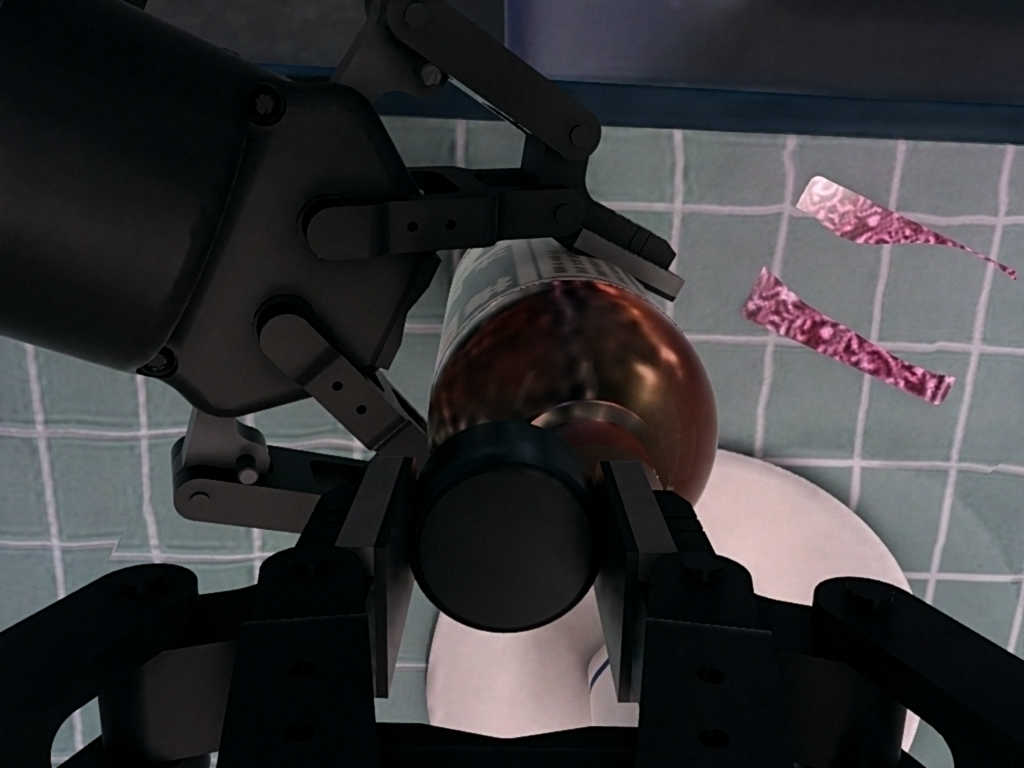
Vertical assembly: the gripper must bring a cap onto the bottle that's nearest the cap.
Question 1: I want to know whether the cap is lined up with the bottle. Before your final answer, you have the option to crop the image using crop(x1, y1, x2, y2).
crop(150, 178, 740, 768)
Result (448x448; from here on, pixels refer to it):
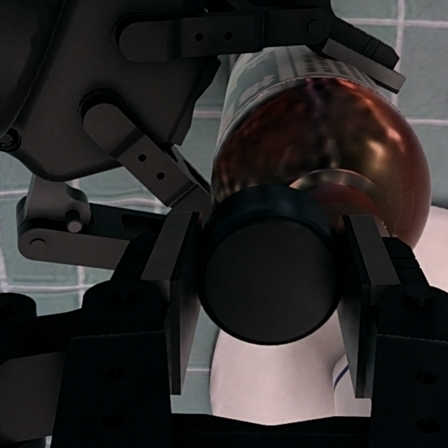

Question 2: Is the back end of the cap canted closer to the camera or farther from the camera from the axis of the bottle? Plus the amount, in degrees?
Farther, 1°

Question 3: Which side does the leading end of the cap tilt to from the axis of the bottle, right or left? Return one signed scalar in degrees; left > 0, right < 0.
-1

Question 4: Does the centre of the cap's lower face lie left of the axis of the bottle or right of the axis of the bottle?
Left

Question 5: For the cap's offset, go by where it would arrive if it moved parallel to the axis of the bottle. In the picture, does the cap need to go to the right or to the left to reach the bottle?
It needs to go to the right.

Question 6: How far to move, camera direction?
5.7 mm away from the camera.
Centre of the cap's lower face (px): (269,248)
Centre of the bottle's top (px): (337,253)
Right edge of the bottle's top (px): (392,245)
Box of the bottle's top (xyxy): [282, 201, 392, 303]
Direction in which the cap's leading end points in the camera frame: [-0.01, -0.30, 0.96]
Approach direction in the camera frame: [-0.03, -0.28, 0.96]

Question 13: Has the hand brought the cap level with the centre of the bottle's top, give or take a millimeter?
No
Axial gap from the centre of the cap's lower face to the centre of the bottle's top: 0.0040 m
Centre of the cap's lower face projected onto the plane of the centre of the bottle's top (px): (269,241)
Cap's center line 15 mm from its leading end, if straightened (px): (271,278)
